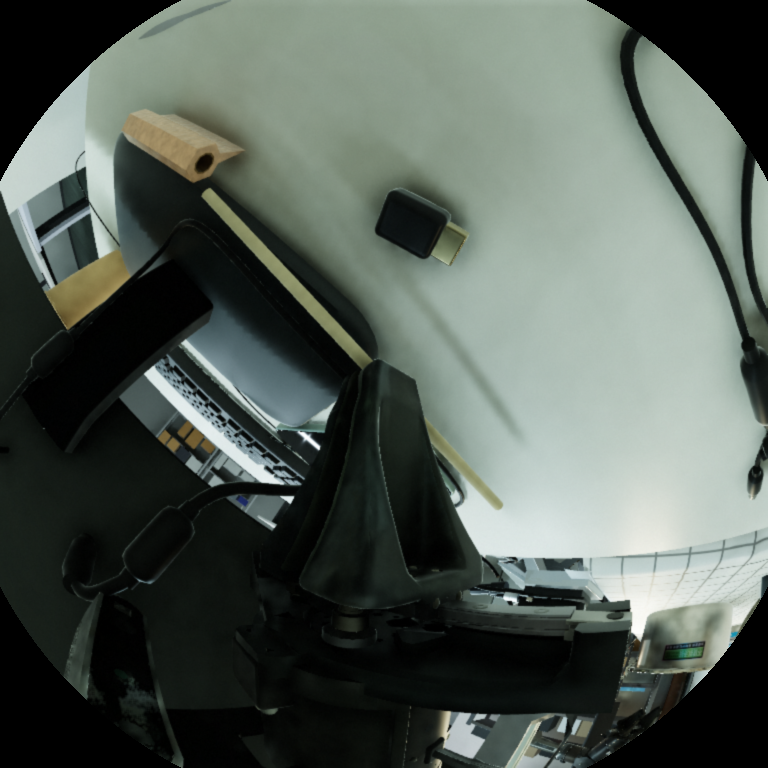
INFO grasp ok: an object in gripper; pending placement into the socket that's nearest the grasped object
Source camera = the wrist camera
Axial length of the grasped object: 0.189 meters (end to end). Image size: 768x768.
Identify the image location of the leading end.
[206, 192]
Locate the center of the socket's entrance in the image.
[204, 163]
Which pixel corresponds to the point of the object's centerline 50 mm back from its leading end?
[296, 288]
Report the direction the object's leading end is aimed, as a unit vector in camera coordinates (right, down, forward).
[-0.64, -0.69, -0.34]
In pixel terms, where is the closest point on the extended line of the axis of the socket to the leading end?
[222, 174]
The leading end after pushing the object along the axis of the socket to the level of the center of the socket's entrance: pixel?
[189, 181]
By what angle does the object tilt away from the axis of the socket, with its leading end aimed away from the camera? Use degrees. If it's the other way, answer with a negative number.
-10
